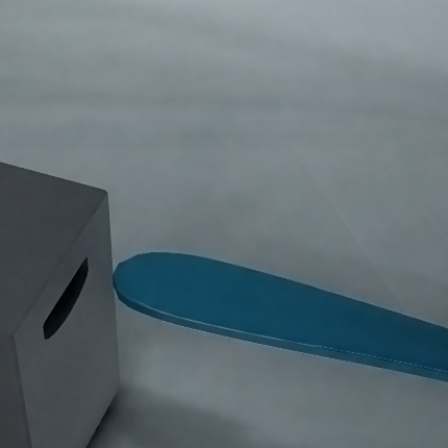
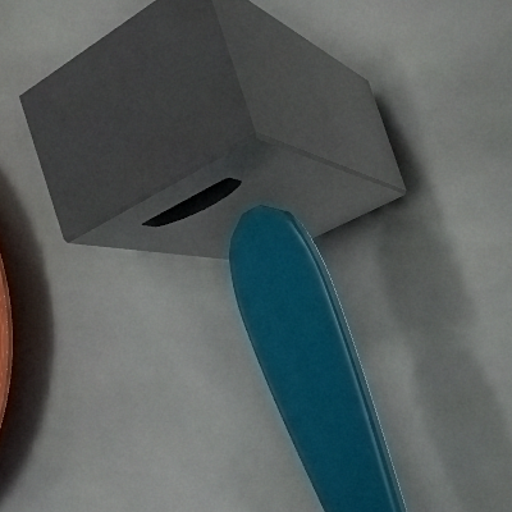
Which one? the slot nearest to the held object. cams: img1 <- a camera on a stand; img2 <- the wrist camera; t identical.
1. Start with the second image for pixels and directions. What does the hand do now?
Tilt the held object's tail end 3° left, pivoting on its leading end. Shift the held object 6.6 mm left and 3.9 mm away from the camera. Then guide it straight in.
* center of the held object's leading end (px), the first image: [116, 274]
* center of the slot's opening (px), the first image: [66, 302]
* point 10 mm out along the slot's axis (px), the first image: [131, 321]
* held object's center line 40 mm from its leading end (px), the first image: [387, 351]
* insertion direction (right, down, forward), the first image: [-0.92, -0.27, 0.28]
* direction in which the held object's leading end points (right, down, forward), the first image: [-0.94, -0.27, 0.22]
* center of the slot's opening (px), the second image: [195, 204]
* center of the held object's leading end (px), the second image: [254, 210]
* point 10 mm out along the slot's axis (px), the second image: [220, 278]
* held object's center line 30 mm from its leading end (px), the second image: [346, 439]
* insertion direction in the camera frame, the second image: [-0.32, -0.95, 0.06]
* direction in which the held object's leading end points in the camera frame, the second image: [-0.37, -0.93, 0.04]
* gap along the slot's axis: 4.2 mm
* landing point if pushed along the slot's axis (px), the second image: [244, 178]
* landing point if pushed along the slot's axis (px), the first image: [89, 266]
